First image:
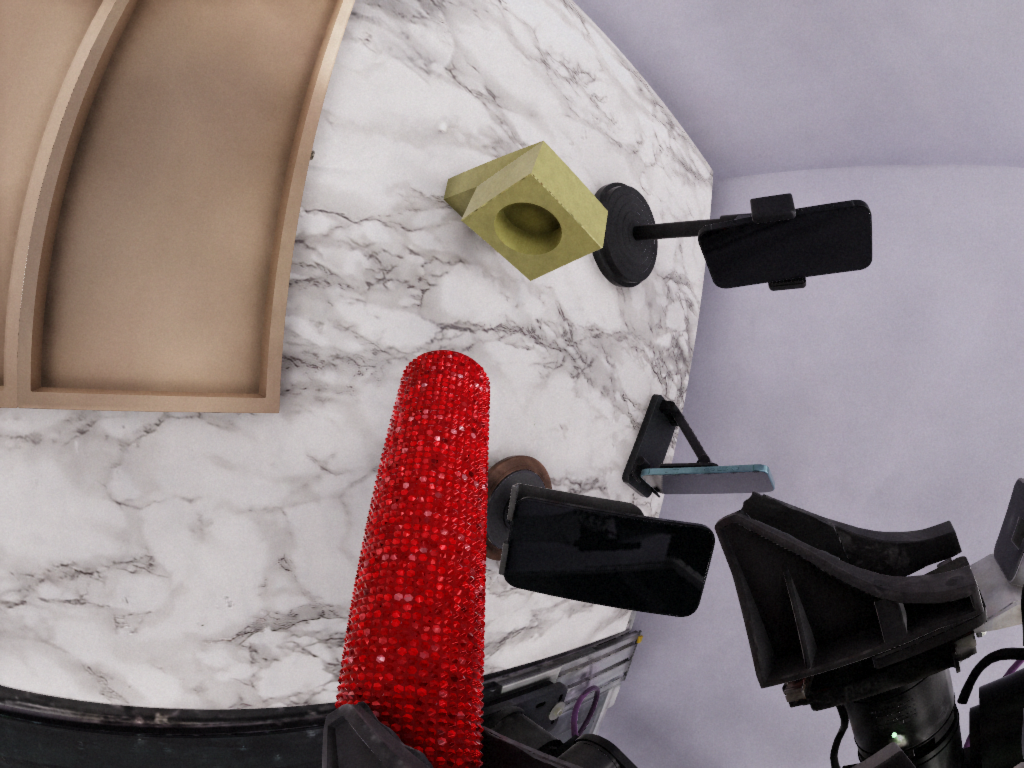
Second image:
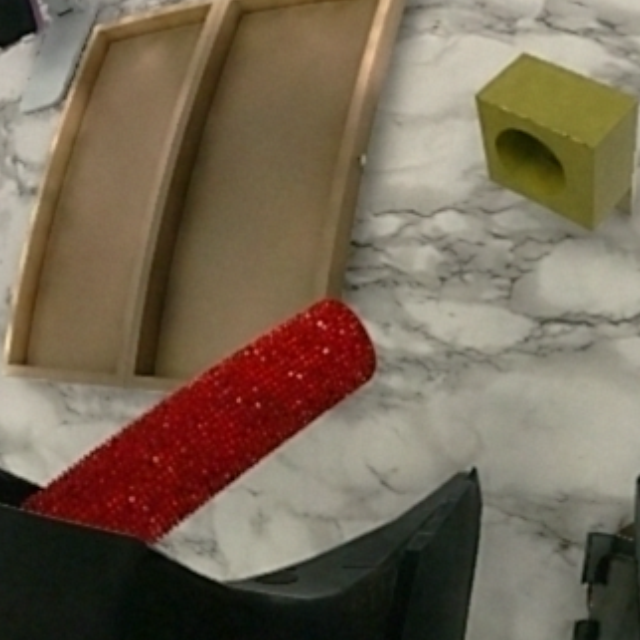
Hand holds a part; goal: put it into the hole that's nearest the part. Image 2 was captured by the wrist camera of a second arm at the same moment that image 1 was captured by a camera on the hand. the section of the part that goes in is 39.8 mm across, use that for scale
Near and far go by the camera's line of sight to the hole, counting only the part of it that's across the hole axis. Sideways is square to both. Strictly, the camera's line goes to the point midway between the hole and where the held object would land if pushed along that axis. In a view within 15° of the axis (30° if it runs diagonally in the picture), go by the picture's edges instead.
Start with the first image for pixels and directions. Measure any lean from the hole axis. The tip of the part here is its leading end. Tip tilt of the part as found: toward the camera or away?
As found, the tip is tilted 22° away from the camera.

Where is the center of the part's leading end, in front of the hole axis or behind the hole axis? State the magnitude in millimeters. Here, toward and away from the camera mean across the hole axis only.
in front, 2.8 mm

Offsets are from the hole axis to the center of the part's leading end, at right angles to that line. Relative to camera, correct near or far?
Far

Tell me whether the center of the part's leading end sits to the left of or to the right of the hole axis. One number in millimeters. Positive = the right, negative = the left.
-14.3

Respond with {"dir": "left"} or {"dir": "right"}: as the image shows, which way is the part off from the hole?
{"dir": "left"}

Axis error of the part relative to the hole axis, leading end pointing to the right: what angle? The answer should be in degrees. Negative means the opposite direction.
-8
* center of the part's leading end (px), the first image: [446, 382]
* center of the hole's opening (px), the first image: [527, 229]
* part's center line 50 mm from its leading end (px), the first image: [433, 472]
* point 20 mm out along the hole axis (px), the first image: [520, 252]
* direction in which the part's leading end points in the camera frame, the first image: [-0.01, -0.66, 0.75]
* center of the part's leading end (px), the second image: [349, 337]
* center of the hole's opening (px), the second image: [529, 163]
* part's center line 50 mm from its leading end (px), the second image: [253, 401]
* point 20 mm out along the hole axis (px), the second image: [503, 191]
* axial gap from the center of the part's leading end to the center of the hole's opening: 112.2 mm
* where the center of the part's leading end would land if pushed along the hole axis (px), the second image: [507, 159]
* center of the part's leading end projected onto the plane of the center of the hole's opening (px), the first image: [505, 218]
